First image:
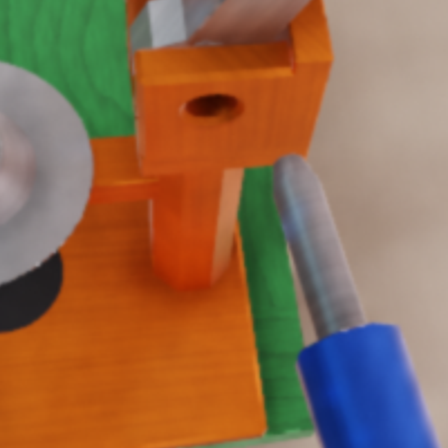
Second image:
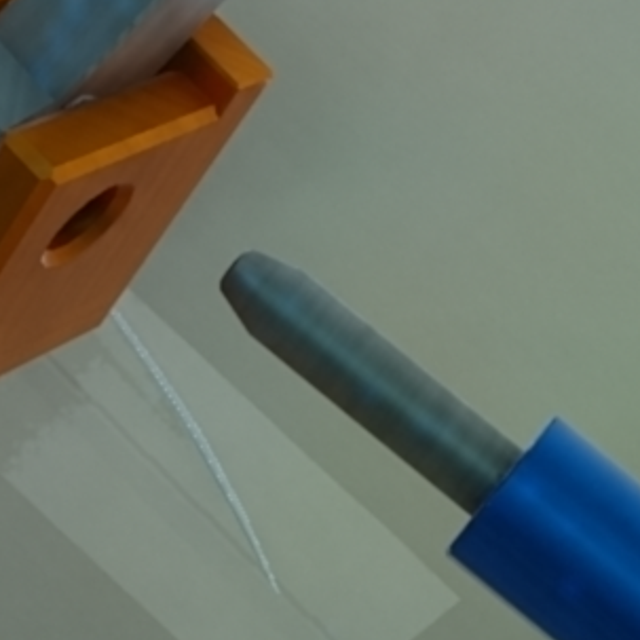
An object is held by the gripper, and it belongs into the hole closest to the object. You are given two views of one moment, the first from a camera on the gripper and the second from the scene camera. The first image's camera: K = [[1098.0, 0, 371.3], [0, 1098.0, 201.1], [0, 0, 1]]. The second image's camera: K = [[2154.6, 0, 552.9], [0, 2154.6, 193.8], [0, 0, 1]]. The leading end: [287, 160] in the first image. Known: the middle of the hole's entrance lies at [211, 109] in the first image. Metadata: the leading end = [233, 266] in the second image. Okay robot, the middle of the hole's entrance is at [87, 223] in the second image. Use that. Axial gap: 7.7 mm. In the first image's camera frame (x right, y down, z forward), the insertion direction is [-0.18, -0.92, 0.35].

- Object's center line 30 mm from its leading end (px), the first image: [361, 390]
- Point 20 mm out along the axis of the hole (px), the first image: [233, 261]
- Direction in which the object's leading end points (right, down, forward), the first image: [-0.31, -0.88, 0.37]
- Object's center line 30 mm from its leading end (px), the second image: [560, 535]
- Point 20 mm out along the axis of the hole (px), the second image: [287, 432]
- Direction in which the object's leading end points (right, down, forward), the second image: [-0.78, -0.63, 0.06]
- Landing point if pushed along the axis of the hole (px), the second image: [159, 190]
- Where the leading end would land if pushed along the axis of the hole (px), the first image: [277, 104]

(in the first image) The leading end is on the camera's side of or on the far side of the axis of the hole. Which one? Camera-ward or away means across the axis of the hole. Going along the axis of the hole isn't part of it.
Far side

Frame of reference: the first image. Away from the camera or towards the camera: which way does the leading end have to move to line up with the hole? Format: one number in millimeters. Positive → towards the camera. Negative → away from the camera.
1.2

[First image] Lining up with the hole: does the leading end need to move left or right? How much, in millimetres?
Left, 8.2 mm

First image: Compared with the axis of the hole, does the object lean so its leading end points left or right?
Left

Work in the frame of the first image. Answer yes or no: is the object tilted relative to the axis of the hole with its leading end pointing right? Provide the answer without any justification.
No

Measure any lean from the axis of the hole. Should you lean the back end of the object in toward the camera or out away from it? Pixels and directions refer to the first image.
away

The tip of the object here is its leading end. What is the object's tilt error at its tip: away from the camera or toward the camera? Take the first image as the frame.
The tip is off by 2° away from the camera.

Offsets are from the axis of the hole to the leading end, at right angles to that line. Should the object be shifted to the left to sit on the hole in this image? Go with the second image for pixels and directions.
Yes

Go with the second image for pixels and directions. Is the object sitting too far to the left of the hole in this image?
No

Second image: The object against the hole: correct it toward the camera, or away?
toward the camera

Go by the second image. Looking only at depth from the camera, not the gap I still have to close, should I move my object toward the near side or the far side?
Toward the near side.
